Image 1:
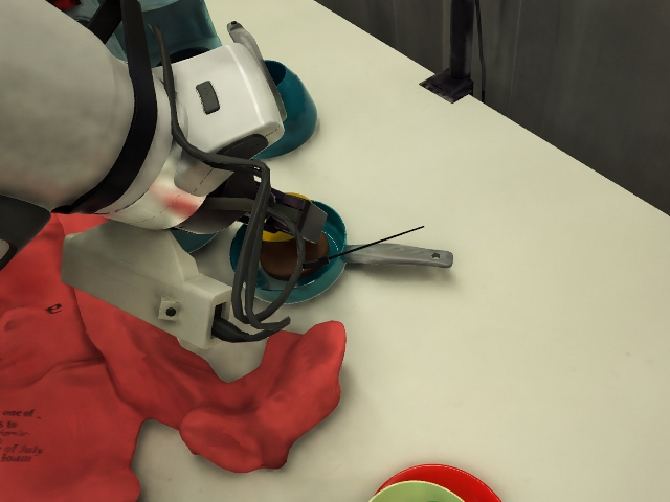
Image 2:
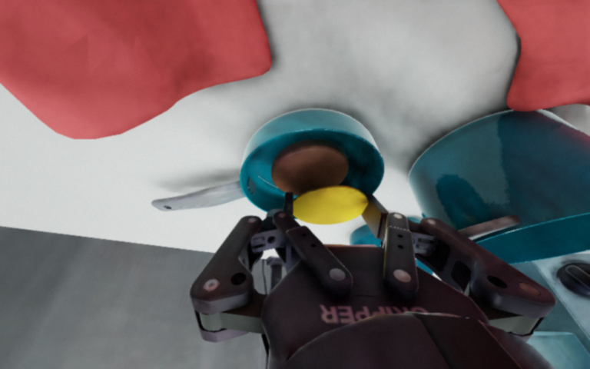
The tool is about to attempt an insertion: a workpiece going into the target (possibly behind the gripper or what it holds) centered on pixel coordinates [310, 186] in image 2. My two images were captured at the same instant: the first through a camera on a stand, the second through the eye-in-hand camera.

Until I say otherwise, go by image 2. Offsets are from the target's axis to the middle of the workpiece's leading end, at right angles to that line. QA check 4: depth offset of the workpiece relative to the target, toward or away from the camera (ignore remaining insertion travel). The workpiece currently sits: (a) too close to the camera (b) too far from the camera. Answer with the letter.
b

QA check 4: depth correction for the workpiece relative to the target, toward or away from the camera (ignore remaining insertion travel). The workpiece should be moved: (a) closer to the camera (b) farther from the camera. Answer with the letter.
a

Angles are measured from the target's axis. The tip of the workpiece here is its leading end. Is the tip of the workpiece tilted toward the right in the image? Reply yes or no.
yes

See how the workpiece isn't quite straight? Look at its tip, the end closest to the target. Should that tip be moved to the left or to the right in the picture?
Left
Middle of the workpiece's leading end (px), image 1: [282, 218]
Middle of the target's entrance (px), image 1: [287, 242]
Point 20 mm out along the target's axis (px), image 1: [282, 227]
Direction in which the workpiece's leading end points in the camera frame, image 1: [0.12, 0.64, 0.76]
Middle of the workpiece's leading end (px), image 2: [328, 206]
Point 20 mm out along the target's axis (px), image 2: [313, 208]
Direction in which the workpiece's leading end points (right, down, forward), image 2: [0.00, -0.81, 0.58]
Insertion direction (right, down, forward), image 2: [-0.04, -0.80, 0.60]
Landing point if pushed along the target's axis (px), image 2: [326, 199]
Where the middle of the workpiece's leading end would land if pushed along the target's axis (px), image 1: [284, 223]

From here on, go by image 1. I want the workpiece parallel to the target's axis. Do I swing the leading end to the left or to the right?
Right

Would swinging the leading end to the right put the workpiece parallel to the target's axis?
Yes
